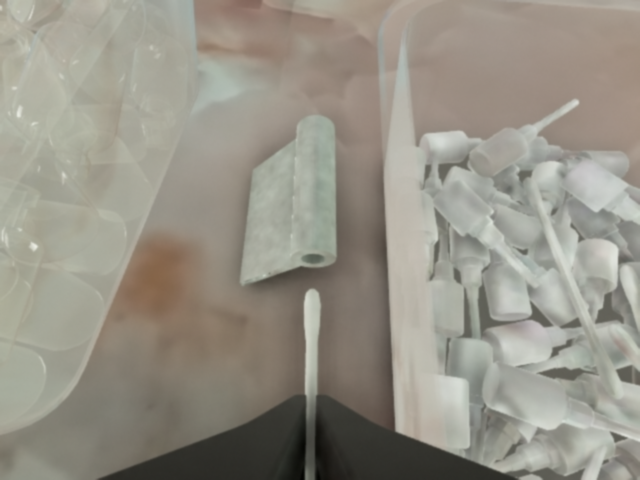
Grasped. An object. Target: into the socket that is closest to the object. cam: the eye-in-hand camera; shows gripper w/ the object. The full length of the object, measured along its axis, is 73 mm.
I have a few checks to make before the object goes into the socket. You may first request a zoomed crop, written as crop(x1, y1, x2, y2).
crop(180, 140, 430, 390)
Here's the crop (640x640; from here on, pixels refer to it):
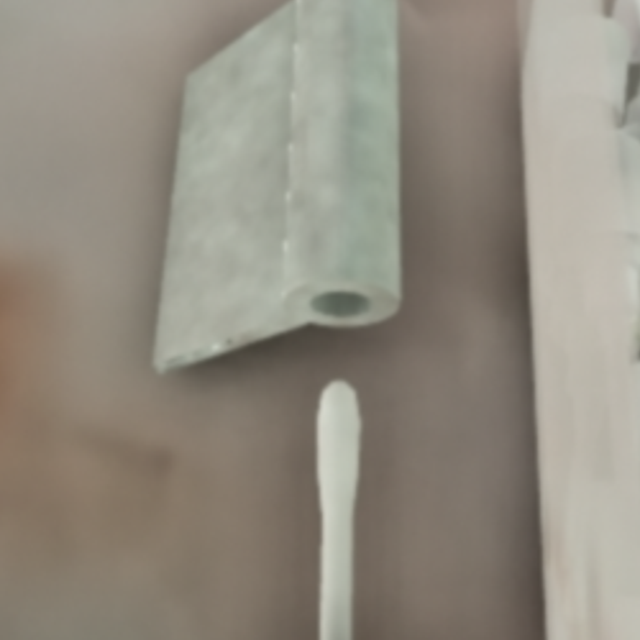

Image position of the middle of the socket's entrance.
[341, 304]

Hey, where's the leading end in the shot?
[339, 381]

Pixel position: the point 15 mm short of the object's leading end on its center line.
[337, 538]

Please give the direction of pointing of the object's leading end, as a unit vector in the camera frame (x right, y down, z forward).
[0.00, -0.95, 0.32]

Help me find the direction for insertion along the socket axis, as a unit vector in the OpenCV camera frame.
[0.01, -0.90, 0.45]

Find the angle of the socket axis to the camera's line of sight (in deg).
66.6

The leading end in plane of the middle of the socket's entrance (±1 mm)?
no

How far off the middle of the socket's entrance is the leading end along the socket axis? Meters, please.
0.010 m

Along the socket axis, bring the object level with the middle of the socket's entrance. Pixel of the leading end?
[340, 291]

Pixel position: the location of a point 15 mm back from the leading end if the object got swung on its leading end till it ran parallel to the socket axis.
[336, 536]

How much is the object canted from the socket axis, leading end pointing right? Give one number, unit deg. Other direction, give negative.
-0.5

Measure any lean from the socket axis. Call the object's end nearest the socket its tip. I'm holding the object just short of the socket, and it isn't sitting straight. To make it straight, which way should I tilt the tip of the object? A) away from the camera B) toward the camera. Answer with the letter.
A

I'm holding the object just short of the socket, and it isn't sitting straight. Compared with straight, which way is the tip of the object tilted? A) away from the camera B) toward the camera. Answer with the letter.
B

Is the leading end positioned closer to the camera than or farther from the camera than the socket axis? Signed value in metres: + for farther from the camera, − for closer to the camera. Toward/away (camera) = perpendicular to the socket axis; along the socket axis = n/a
-0.003

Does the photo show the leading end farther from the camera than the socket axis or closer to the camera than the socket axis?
closer

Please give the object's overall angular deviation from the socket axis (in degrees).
7.7
